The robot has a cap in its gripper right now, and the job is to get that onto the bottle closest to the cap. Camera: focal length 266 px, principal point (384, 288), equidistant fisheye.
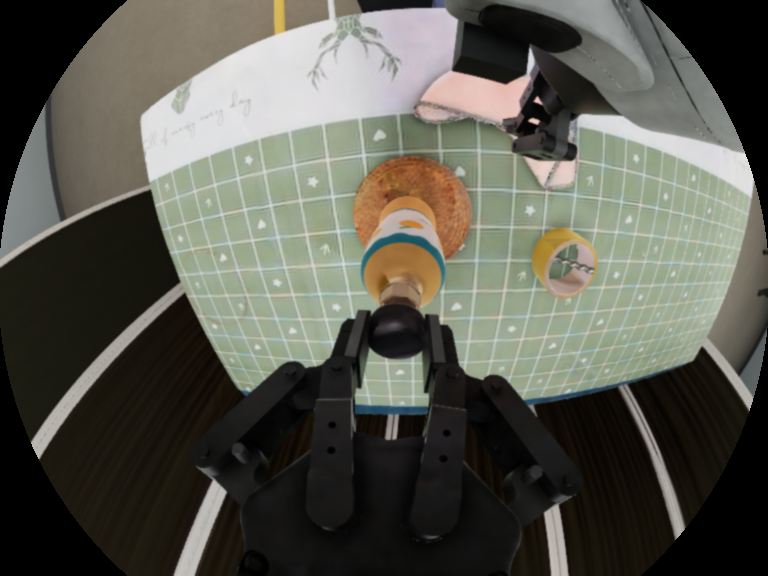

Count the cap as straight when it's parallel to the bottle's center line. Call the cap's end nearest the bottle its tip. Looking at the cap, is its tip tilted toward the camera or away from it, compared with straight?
toward

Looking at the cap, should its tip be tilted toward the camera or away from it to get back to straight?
away

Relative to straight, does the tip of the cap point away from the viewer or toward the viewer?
toward
